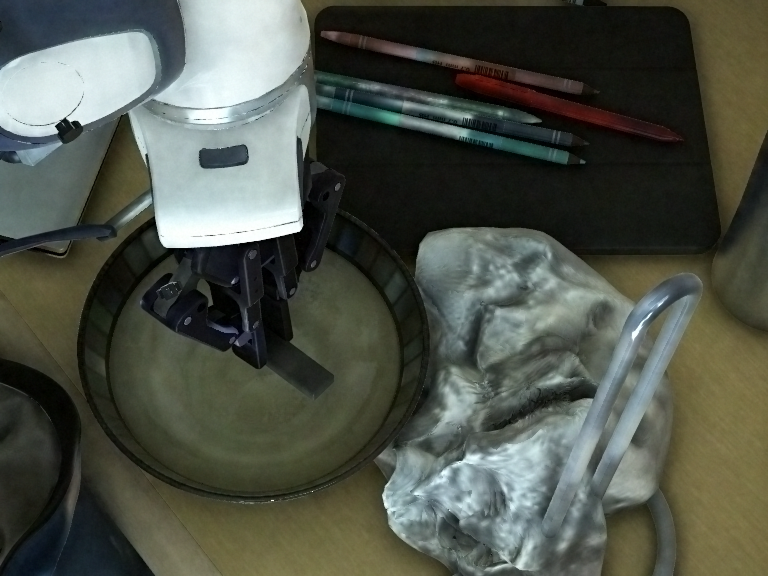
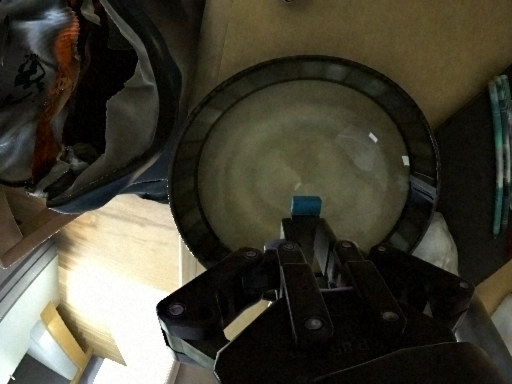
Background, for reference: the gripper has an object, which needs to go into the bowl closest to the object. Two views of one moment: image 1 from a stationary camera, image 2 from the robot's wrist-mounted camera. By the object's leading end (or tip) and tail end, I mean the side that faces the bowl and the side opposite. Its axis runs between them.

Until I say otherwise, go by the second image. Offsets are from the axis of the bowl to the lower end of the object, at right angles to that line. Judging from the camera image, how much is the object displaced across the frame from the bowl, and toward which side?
7 mm toward the left
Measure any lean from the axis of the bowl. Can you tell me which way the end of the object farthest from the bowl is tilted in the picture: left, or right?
Right
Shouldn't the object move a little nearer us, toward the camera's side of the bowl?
Yes
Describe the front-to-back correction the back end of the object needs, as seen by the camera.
Leaning away from the camera
